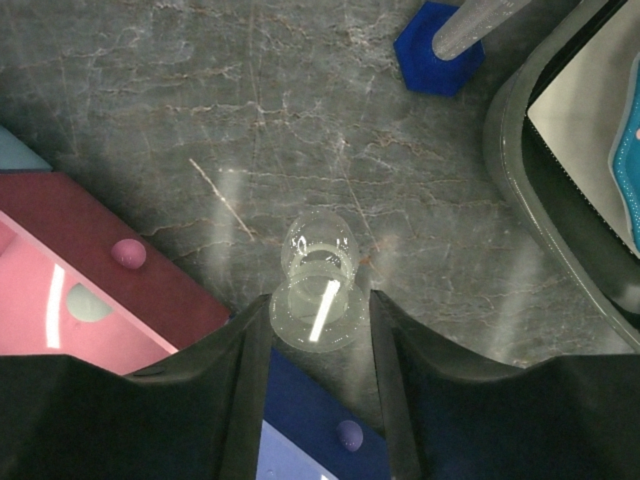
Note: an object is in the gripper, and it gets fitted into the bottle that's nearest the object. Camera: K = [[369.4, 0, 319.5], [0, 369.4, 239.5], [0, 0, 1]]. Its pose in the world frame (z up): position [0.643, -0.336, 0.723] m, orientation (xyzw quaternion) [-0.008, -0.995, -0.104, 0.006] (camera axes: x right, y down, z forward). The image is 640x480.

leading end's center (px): (318, 282)
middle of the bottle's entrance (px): (321, 274)
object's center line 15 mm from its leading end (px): (318, 302)
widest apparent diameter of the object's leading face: 51 px
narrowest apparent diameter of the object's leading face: 43 px
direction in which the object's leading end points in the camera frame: [-0.01, -0.45, 0.89]
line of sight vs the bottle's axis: 17°
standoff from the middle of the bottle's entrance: 21 mm
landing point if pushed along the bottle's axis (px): (317, 268)
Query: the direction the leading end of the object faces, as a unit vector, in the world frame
[-0.01, -0.26, -0.97]
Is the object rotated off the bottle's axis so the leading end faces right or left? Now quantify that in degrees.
1° right
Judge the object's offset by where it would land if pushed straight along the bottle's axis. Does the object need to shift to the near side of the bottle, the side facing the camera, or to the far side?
far
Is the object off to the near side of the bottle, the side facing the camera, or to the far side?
near
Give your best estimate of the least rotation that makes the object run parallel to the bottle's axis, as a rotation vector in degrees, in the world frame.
[15, 0, 0]
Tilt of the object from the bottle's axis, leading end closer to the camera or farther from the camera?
closer
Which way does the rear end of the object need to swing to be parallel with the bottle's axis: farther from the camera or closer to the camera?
closer
